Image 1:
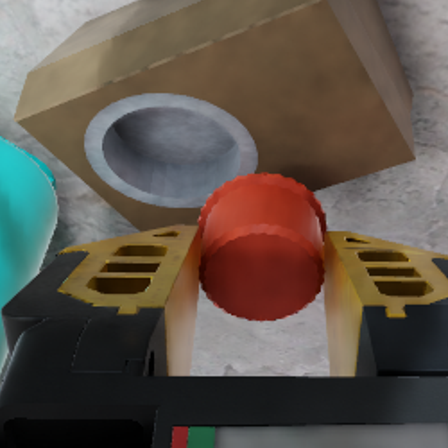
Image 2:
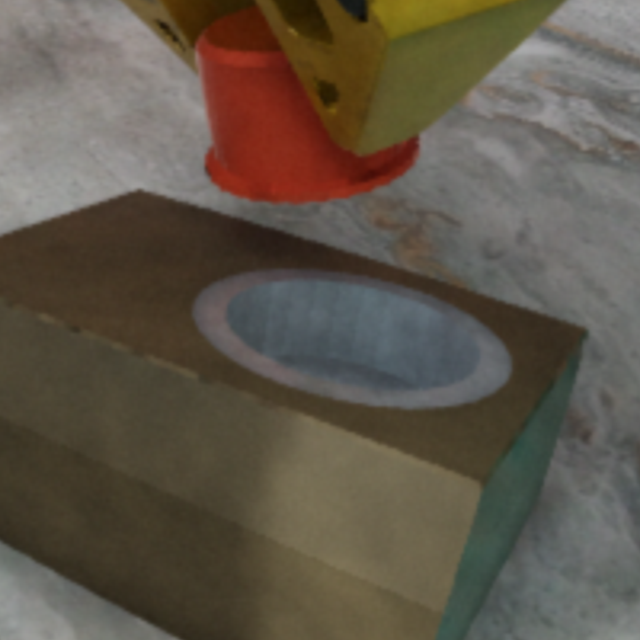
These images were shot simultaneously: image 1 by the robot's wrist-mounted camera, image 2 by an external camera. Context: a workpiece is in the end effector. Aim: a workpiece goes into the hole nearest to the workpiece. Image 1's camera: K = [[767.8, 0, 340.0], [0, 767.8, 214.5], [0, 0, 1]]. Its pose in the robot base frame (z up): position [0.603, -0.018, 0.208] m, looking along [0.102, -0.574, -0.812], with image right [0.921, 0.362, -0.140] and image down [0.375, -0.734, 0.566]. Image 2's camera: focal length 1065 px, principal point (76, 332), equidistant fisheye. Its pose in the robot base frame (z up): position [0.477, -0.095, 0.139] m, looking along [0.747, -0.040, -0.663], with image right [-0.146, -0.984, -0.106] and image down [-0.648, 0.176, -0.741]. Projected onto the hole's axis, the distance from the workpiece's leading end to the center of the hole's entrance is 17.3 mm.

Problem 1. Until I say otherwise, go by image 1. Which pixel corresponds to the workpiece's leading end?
(263, 226)

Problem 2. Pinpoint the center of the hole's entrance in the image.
(172, 155)

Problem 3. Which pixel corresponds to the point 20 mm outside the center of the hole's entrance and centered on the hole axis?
(164, 216)

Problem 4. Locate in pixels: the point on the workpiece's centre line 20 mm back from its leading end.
(262, 276)

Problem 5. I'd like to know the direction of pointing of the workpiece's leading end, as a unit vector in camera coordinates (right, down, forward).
[-0.07, -0.57, 0.82]

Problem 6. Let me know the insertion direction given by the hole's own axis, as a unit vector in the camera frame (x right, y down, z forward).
[-0.03, -0.79, 0.61]

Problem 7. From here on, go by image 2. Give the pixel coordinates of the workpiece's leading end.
(312, 155)

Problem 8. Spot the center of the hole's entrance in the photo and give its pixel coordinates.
(354, 329)

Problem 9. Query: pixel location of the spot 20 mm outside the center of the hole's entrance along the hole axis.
(380, 188)

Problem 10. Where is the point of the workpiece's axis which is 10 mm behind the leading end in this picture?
(304, 93)

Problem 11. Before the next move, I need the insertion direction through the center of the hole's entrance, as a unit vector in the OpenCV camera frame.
[-0.08, 0.91, 0.41]

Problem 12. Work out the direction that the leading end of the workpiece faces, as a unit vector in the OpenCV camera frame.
[0.21, 0.84, 0.51]

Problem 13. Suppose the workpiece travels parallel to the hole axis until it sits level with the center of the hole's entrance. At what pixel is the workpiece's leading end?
(296, 262)

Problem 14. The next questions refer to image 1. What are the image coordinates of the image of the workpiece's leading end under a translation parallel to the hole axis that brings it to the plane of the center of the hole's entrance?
(264, 175)

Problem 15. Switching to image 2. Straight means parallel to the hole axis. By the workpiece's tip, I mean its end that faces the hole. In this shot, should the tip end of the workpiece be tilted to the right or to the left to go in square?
It should be tilted to the left.

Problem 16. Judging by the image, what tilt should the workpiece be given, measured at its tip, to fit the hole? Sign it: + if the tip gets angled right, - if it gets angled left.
-14°

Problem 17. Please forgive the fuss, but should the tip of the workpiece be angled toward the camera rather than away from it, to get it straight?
Yes

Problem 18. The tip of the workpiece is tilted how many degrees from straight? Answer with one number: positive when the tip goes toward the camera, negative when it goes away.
-11°

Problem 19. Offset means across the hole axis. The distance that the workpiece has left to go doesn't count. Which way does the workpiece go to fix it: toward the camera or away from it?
Toward the camera, 23.0 mm.

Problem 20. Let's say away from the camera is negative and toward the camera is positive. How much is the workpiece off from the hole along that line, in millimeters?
-23.0 mm
